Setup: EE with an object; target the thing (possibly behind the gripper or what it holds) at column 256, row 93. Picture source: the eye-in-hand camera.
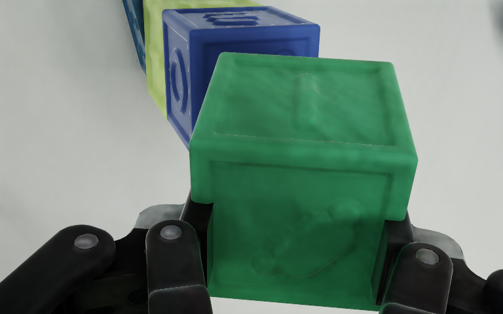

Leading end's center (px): (299, 128)
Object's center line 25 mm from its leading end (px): (297, 171)
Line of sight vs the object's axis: 31.2°
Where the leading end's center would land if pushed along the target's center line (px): (257, 93)
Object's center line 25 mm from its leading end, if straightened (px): (334, 157)
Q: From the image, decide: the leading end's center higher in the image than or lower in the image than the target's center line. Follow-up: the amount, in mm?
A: 0 mm
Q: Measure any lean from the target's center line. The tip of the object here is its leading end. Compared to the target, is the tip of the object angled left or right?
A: Right.
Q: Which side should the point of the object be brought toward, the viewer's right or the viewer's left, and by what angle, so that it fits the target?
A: The viewer's left, 24.8°
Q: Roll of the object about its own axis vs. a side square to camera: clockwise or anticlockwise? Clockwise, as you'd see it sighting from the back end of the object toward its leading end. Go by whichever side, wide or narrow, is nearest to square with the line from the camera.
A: Clockwise
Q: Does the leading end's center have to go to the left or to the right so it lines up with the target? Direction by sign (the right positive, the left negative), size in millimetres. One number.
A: 0
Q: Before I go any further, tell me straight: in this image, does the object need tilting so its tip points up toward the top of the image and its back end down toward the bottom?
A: No
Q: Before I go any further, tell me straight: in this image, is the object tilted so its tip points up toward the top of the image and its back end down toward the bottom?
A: Yes
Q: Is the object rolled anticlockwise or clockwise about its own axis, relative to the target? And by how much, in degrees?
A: 1.3° anticlockwise
